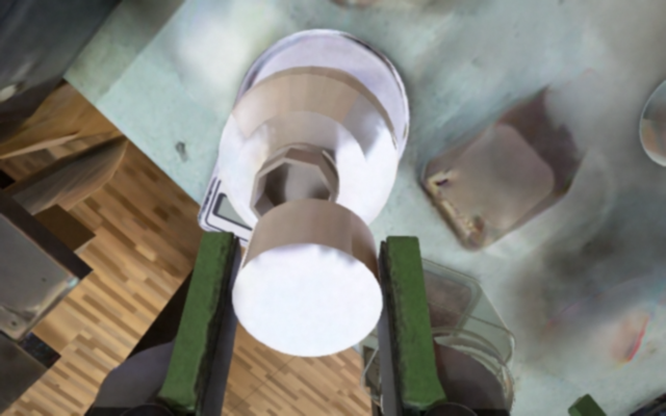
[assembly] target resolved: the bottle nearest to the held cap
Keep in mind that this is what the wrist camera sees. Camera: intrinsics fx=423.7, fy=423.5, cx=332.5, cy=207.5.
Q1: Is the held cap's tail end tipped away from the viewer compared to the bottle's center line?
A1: Yes
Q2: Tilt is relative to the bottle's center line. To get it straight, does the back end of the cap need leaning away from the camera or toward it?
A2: Toward the camera
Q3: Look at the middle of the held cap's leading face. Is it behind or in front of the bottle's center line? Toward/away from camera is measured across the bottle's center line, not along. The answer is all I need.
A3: Behind
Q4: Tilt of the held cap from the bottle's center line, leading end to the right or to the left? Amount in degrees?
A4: 3.5° left
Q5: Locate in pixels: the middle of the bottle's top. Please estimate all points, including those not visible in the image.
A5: (292, 201)
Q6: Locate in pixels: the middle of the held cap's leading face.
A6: (312, 254)
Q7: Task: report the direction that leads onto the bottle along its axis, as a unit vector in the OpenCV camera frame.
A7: [0.02, -0.32, 0.95]
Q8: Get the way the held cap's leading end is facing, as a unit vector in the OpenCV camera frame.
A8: [0.02, -0.51, 0.86]
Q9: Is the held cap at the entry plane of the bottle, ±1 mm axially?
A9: No
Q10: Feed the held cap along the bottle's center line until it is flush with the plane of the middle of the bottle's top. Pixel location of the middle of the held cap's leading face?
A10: (317, 219)
